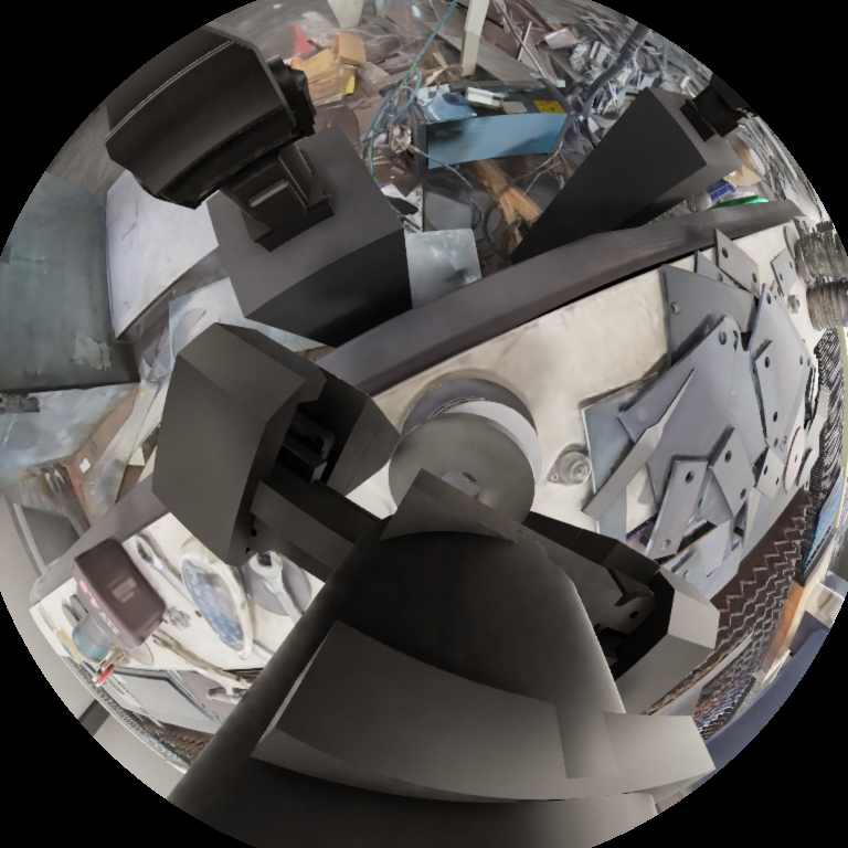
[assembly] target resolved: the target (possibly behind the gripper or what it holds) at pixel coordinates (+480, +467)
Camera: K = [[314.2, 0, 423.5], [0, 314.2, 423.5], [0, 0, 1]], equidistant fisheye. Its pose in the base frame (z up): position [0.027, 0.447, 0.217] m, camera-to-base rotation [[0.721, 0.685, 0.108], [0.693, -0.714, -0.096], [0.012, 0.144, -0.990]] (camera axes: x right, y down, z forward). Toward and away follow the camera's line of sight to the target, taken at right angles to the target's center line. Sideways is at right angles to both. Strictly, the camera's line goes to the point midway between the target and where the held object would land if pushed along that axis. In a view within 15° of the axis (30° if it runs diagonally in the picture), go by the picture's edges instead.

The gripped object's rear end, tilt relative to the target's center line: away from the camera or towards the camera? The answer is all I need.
away

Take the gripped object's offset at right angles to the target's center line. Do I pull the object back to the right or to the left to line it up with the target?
right

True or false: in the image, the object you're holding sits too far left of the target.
True

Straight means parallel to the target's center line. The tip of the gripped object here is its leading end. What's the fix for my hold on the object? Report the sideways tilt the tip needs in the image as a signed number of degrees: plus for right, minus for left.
-20°

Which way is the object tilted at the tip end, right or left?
Right

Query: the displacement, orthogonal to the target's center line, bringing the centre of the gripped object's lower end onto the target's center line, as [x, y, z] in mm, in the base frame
[7.4, 10.9, 0.0]

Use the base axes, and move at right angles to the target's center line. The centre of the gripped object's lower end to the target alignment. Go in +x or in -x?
+x

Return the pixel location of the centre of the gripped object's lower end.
(461, 481)

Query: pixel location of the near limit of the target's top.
(450, 408)

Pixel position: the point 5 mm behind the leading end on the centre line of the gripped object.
(460, 486)

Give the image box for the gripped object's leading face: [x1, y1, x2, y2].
[394, 412, 534, 537]

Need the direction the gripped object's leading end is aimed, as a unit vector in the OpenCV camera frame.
[0.27, -0.33, 0.90]

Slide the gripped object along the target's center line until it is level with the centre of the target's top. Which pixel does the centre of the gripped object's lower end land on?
(458, 472)

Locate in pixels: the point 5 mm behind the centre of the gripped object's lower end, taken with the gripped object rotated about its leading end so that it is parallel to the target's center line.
(462, 484)
